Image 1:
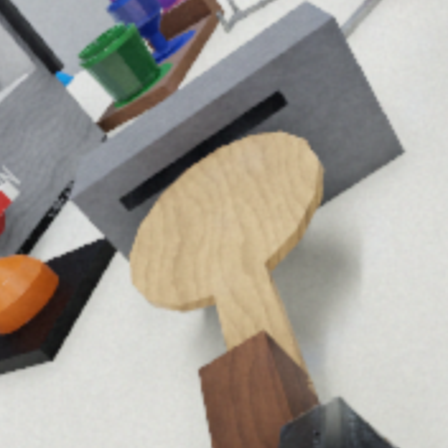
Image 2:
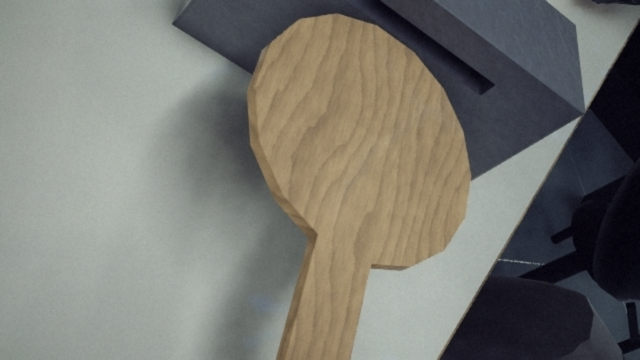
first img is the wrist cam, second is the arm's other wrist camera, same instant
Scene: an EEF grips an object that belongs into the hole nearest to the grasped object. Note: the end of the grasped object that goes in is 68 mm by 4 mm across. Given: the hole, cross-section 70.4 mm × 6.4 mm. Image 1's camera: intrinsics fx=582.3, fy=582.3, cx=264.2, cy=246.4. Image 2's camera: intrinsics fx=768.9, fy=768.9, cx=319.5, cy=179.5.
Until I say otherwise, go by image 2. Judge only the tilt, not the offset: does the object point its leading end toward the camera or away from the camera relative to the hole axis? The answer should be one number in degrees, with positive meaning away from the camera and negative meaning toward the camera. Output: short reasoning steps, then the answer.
If it were straight, the object would be seen about 41° from end-on
It's seen about 47° from end-on
Its rear end leans 47 - 41 = 6° away from the camera, so its leading end points toward the camera
Answer: -6

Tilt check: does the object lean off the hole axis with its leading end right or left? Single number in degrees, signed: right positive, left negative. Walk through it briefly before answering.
Leading end at (391, 41)
50 mm back along its center line: (355, 189)
If it were straight, that would be at (375, 180)
The difference has a component of 19.3 px left
At about 4.15 px/mm, that's 19.3 / 4.15 = 4.7 mm
Its rear end leans asin(4.7 / 50) = 5° that way, so its leading end points right
Answer: 5

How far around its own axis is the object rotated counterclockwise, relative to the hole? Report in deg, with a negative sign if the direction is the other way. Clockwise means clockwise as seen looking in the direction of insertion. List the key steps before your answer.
Across its leading end, its midline runs from (362, 21) to (418, 61)
Matched to the hole, that would run from (362, 20) to (418, 61)
So it's rolled about 1° counterclockwise
Answer: 1

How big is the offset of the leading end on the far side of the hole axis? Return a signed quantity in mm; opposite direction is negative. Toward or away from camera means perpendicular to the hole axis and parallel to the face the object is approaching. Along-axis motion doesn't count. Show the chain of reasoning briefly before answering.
Image 2: leading end at (391, 41), hole at (399, 26)
Image 1: leading end at (205, 163), hole at (202, 152)
Let g be the gap along the axis, d the offset away from image 2's camera, and s the offset to the right in image 2
s ≈ -1.9 mm
In image 2 it looks 4.2 mm out along the axis: 0.64 g + 0.77 d + 0.01 s = 4.2
In image 1 it looks 0.4 mm across the axis (right is positive): 0.87 d + 0.5 s = 0.4
Solving: g = 4.7 mm, d = 1.6 mm
Answer: 1.6
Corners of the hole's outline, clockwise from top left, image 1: (118, 199), (279, 89), (288, 103), (129, 212)
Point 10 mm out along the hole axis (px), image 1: (204, 162)
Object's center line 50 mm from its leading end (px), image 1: (230, 245)
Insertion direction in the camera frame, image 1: [-0.17, -0.49, 0.86]
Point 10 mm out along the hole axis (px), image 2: (397, 50)
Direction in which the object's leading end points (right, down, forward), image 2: [0.22, -0.82, 0.53]
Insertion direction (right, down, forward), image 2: [0.13, -0.77, 0.62]
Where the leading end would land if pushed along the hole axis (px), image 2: (392, 30)
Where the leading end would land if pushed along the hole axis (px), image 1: (204, 158)

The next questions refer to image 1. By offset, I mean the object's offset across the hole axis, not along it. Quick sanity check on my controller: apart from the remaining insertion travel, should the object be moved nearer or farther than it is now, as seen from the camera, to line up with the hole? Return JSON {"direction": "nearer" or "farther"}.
{"direction": "nearer"}

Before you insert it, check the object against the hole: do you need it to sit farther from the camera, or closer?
Closer
